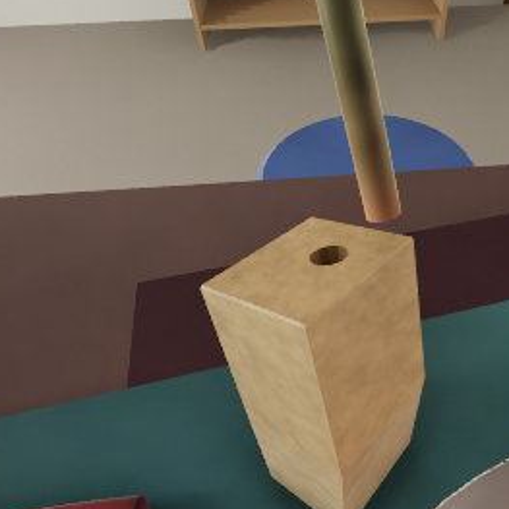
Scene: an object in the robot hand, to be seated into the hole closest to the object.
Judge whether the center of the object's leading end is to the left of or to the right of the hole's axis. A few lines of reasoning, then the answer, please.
Leading end at (383, 215), hole at (328, 255)
Gap along the axis ≈ 5.7 mm
Pushed straight in, it lands at (387, 244)
Its miss has a component of 59.5 px to the right
Scale that way ≈ 5.73 px/mm
Offset = 59.5 / 5.73 = 10.4 mm
Final answer: Right
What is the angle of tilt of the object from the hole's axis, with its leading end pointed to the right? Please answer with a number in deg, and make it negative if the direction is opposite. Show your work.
Leading end at (383, 215)
30 mm back along its center line: (342, 15)
If it were straight, that would be at (360, 11)
The difference has a component of 17.3 px to the left
At about 7.34 px/mm, that's 17.3 / 7.34 = 2.4 mm
Its rear end leans asin(2.4 / 30) = 5° that way, so its leading end points to the right
Final answer: 5
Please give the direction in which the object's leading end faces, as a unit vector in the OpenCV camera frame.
[0.23, 0.85, 0.48]
